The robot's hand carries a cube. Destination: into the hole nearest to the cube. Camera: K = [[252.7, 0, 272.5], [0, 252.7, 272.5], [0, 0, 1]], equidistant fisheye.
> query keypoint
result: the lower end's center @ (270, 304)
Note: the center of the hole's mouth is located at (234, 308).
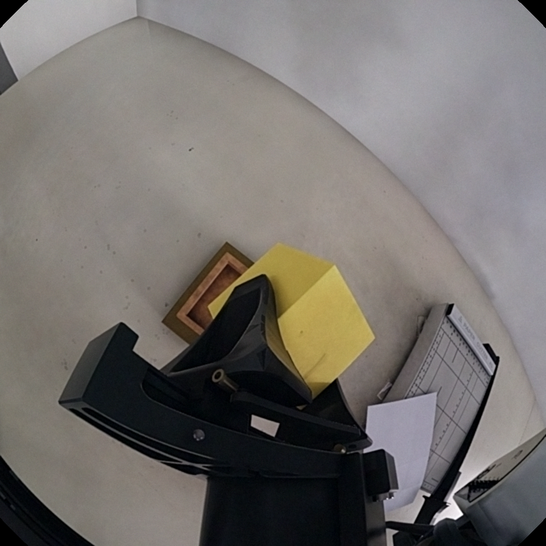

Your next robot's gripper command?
Tilt the cube's rear end 12° left and 28° up in the image, pivoting on its lower end. Roll it 8° counterclockwise, as seen from its rear end. Move the cube 19.4 mm left and 1.2 mm up in the image. Then slide it straight in.

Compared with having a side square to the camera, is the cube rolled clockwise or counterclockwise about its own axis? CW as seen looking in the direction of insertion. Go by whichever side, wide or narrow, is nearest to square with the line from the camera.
clockwise
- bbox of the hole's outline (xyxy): [184, 260, 282, 358]
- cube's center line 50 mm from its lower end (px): (308, 341)
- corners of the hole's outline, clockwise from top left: (228, 260), (282, 302), (242, 358), (184, 314)
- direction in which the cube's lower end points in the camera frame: [-0.40, -0.27, 0.88]

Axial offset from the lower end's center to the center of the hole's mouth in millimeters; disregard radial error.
Unclear from nearly end-on: probably 41 to 63 mm. A look from the side would help.
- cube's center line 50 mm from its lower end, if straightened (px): (293, 293)
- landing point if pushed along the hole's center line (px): (256, 310)
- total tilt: 30°
